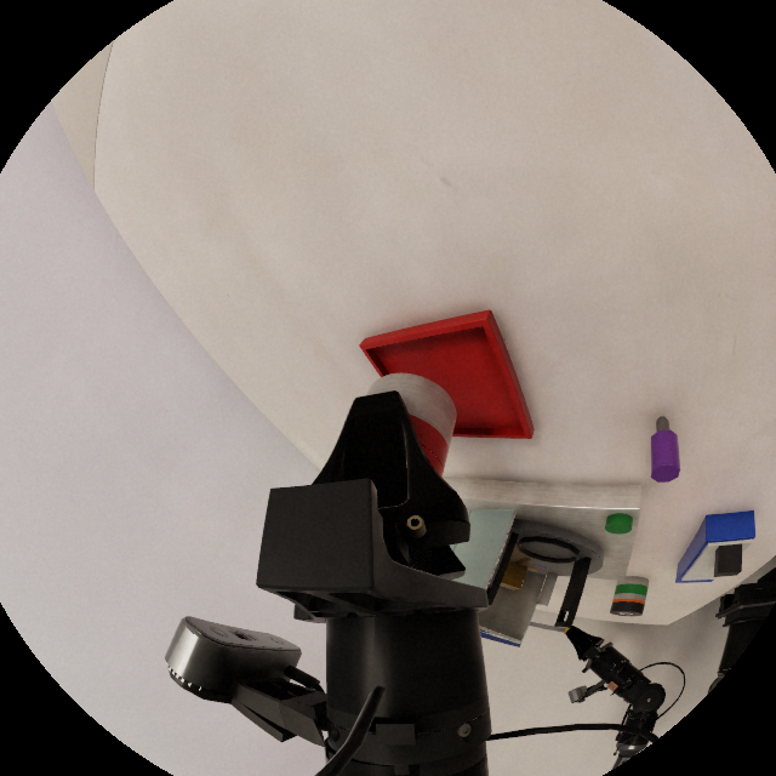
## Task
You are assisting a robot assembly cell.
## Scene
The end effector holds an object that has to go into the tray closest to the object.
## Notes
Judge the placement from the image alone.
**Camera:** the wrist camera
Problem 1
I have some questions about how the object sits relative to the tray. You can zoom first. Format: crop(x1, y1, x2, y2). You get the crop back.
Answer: crop(180, 140, 570, 530)
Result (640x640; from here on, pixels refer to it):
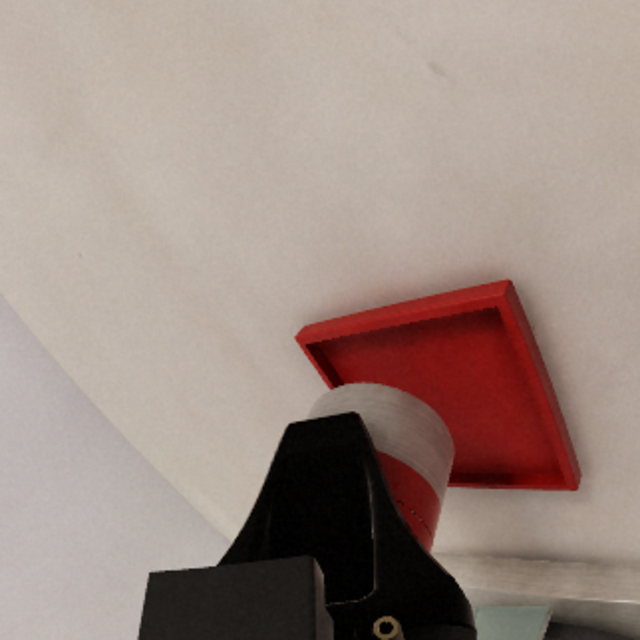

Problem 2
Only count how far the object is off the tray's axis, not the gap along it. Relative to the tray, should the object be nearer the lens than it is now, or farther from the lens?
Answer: Farther

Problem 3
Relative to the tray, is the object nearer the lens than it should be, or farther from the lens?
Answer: Nearer

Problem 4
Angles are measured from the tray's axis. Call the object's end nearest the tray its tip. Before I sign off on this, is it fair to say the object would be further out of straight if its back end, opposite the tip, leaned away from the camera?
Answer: No

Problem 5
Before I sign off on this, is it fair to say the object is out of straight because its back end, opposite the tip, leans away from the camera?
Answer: No

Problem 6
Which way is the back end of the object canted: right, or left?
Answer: It's canted right.

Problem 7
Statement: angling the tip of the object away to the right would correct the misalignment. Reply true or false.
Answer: true
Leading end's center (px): (381, 435)
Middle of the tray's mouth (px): (437, 414)
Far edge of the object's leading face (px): (364, 472)
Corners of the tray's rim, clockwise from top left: (303, 344), (497, 305), (567, 486), (398, 481)
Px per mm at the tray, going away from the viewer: 1.7
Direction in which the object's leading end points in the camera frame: [0.31, -0.70, 0.64]
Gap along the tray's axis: 22.3 mm
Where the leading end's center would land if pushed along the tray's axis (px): (406, 391)
